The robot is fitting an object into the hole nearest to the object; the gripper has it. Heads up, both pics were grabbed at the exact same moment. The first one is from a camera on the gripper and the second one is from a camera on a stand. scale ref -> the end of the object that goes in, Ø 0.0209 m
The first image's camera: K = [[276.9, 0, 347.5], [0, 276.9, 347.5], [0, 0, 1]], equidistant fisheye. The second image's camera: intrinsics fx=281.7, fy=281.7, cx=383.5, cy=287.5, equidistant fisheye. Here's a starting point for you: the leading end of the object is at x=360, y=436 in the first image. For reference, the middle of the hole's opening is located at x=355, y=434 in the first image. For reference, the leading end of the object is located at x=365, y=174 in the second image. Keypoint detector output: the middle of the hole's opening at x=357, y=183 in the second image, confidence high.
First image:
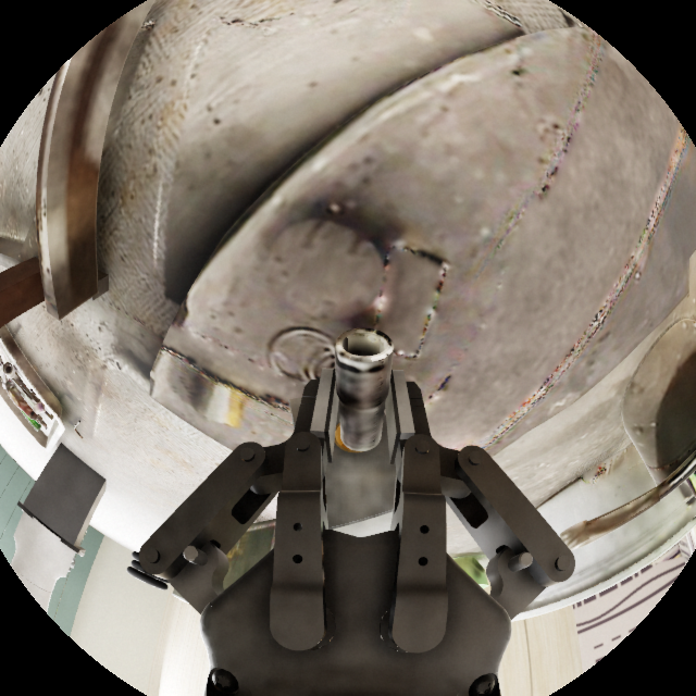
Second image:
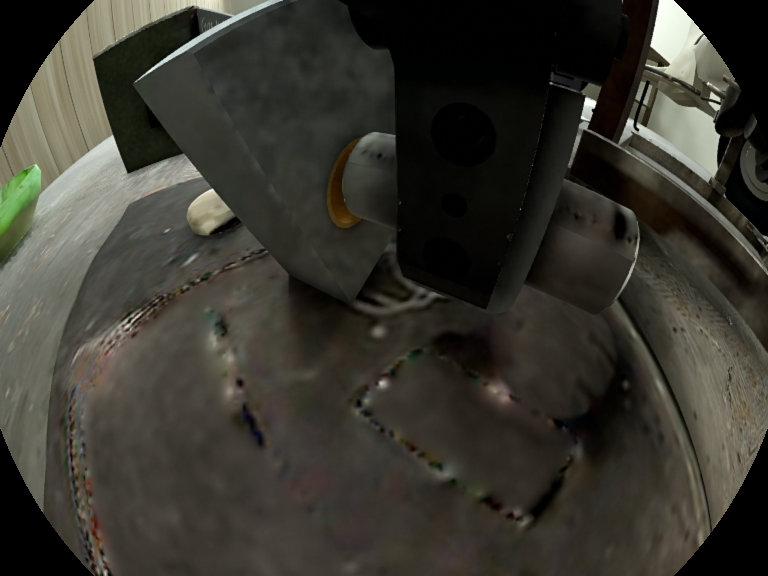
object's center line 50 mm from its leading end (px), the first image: x=363, y=359
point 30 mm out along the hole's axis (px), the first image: x=355, y=394
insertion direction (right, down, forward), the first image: [0.02, 0.84, 0.55]
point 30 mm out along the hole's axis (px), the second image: x=467, y=218
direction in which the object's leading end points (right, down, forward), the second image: [-0.86, -0.38, 0.34]
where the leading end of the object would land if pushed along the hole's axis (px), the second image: x=350, y=170
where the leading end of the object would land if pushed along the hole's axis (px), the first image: x=360, y=441
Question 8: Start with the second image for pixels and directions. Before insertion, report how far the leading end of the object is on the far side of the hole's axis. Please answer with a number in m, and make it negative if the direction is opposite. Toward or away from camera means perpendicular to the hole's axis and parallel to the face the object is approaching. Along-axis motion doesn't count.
-0.0050
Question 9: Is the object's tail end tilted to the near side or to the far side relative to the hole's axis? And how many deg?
near side, 1 degree
